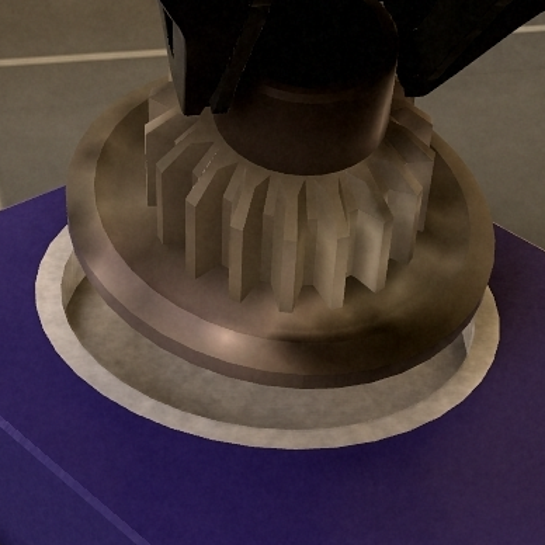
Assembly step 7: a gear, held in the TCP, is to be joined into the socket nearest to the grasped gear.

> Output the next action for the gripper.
Tilt the gear's rear end 3° left and 13° away from the camera, pivoting on its bottom. Move the gear 1.2 mm left. Then guide it straight in.
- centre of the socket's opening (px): x=270, y=290
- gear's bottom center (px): x=281, y=225
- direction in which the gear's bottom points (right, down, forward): [-0.16, 0.63, 0.76]
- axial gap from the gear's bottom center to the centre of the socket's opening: 15.8 mm
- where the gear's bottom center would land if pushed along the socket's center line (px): x=276, y=292
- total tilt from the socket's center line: 13°
